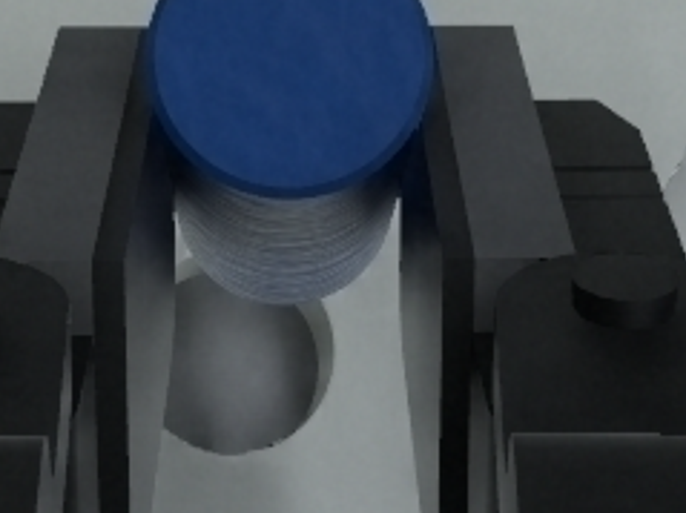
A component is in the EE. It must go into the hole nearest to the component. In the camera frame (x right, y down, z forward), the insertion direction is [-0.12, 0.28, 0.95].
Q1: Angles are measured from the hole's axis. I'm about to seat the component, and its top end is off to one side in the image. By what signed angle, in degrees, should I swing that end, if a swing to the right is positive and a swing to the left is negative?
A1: 4.4°

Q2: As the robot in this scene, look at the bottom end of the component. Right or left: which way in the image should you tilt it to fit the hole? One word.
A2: left

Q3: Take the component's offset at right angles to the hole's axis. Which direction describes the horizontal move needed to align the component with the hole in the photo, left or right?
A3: Left

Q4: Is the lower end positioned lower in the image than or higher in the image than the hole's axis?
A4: Higher

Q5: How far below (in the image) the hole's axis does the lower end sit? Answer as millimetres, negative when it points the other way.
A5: -7.6
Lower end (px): [284, 196]
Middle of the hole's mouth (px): [232, 350]
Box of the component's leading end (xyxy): [176, 90, 392, 305]
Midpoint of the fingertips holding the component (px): [286, 215]
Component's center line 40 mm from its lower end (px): [288, 85]
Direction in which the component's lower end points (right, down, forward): [-0.04, 0.27, 0.96]
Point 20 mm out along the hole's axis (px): [248, 319]

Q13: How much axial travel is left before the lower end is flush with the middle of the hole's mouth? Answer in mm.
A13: Can't tell exactly from nearly end-on: probably 12 to 35 mm. A side view would help.
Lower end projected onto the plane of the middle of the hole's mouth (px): [255, 259]
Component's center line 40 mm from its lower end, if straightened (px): [340, 77]
